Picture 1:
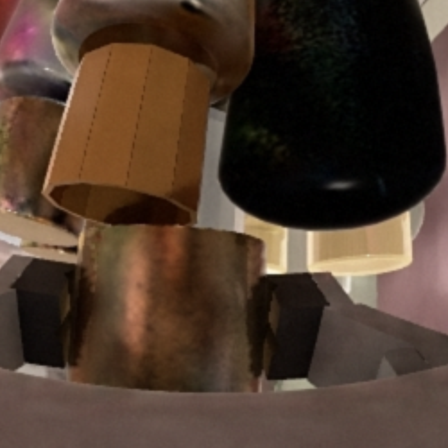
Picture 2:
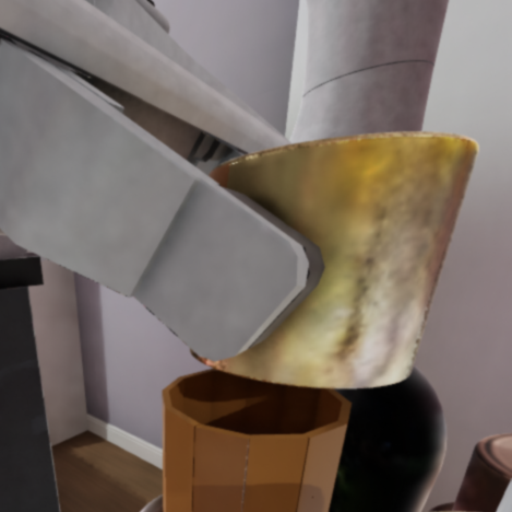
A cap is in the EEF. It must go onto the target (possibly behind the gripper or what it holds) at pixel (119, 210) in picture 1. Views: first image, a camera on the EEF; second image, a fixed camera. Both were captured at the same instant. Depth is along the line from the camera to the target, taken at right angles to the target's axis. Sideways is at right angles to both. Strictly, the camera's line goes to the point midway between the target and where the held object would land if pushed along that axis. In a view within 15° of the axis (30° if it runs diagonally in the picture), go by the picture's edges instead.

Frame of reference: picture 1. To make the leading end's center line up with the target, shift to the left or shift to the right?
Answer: left
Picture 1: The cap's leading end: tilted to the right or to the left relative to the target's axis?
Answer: left
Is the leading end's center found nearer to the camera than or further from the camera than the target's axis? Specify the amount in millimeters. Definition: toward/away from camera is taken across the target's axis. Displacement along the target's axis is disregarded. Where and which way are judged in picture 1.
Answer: further, 2.2 mm
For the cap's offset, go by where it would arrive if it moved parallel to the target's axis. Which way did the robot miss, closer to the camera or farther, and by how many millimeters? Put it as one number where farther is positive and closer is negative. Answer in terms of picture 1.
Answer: +2.2 mm
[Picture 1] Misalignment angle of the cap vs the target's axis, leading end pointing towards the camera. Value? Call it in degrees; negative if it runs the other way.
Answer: 2
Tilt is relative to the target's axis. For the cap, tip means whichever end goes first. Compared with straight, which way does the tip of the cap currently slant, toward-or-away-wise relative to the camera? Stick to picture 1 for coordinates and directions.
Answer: Toward the camera
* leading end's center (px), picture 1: [173, 244]
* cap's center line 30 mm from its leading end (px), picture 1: [165, 381]
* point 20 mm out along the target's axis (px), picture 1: [105, 302]
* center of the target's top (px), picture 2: [248, 395]
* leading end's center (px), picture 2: [287, 355]
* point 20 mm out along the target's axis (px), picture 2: [258, 291]
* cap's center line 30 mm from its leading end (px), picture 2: [318, 193]
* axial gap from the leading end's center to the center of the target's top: 5.2 mm
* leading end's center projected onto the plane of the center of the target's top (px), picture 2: [284, 379]
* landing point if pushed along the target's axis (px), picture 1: [175, 221]
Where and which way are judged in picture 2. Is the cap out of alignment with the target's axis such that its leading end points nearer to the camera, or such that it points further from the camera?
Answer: nearer
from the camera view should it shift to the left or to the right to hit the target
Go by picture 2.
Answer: to the left
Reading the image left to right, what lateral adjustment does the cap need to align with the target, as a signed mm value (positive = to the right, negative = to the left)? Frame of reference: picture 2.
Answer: -6.3 mm
